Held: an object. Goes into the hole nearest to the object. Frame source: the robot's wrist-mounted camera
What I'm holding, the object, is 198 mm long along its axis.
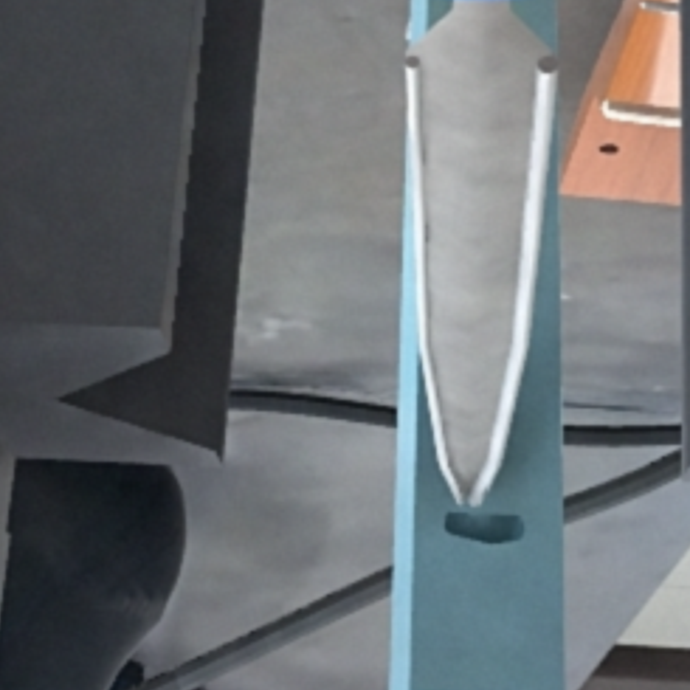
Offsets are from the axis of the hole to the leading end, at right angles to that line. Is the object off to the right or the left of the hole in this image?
The left
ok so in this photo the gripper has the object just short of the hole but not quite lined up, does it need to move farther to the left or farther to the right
farther to the right
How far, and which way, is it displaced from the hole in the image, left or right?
2.5 mm left
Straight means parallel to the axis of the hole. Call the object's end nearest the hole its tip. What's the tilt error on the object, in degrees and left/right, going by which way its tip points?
5.1° right
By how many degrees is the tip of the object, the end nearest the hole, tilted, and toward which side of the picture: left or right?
5.1° to the right
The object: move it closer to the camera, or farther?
Closer
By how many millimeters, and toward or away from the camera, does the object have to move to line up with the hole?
2.0 mm toward the camera.
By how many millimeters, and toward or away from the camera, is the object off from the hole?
2.0 mm away from the camera.
